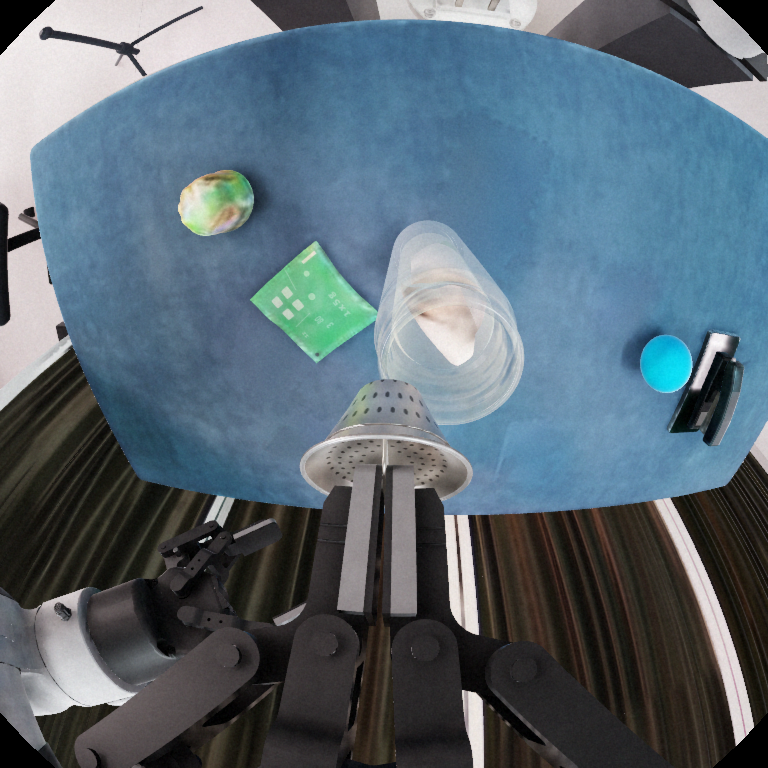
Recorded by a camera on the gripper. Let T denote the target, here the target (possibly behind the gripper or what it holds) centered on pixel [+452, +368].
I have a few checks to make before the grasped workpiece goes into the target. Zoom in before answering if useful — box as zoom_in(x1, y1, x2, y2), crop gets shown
zoom_in(150, 160, 550, 560)
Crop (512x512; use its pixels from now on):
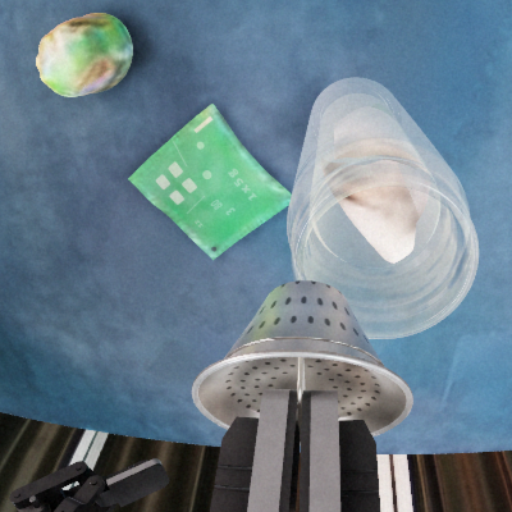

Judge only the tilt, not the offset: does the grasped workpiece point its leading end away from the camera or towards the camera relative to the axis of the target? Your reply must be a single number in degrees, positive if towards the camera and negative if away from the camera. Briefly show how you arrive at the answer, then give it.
If it were straight, the grasped workpiece would be seen about 36° from end-on
It's seen about 53° from end-on
Its back end leans 53 - 36 = 17° away from the camera, so its leading end points towards the camera
Final answer: 17

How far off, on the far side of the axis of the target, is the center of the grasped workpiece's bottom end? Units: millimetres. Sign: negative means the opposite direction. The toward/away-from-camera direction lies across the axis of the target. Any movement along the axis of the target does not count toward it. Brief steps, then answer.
Leading end at [306, 306], target at [387, 267]
Gap along the axis ≈ 22.7 mm
Pushed straight in, it lands at [311, 260]
Its miss has a component of 10.2 px towards the camera
Scale that way ≈ 3.02 px/mm
Offset = 10.2 / 3.02 = 3.4 mm
Final answer: -3.4

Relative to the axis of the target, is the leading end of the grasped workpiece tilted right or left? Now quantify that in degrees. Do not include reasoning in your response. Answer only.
right, 1°

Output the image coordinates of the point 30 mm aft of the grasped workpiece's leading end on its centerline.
[301, 422]

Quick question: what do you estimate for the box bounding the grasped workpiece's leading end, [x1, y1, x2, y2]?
[263, 278, 349, 331]

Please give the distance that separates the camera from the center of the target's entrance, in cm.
12.9 cm

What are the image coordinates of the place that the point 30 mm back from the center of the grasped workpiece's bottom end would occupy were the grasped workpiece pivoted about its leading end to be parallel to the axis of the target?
[297, 398]
